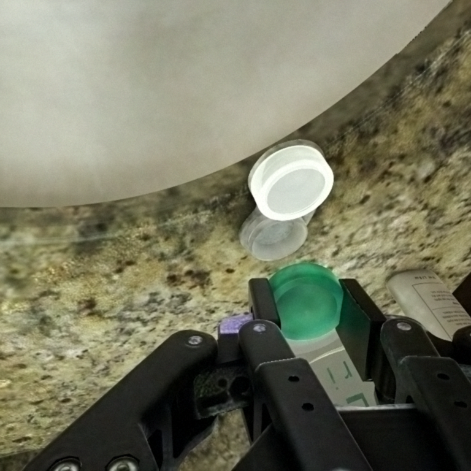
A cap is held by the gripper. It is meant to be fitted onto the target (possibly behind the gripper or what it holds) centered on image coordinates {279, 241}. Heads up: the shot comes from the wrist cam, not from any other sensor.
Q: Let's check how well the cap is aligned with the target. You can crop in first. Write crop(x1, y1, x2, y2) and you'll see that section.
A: crop(220, 150, 390, 320)
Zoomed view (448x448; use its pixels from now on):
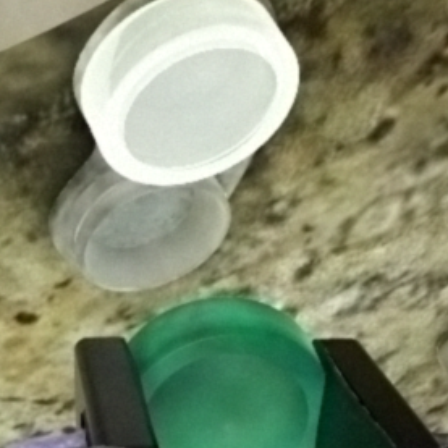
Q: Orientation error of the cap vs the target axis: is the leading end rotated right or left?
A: right
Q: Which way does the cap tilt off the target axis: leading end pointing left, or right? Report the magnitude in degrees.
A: 5.2° right
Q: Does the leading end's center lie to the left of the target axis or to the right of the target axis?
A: left
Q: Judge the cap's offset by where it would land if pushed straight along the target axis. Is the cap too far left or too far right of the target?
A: left
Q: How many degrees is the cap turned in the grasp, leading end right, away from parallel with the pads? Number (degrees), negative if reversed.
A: 0.1
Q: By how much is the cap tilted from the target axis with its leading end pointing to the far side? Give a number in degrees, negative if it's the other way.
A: 24.9
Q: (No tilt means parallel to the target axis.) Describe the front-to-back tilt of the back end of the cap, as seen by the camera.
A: Leaning toward the camera
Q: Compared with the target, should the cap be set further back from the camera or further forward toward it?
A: Further back
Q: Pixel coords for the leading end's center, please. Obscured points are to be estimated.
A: (214, 383)
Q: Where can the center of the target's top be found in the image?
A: (156, 240)
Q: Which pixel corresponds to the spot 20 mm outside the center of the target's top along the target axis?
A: (201, 336)
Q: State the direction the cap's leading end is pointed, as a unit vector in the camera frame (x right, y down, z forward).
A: [-0.04, -0.47, 0.88]
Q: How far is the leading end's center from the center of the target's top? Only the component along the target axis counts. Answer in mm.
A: 29.1 mm
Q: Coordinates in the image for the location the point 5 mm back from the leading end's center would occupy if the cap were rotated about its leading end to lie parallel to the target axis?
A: (227, 412)
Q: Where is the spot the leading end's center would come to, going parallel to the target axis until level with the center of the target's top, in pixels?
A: (147, 238)
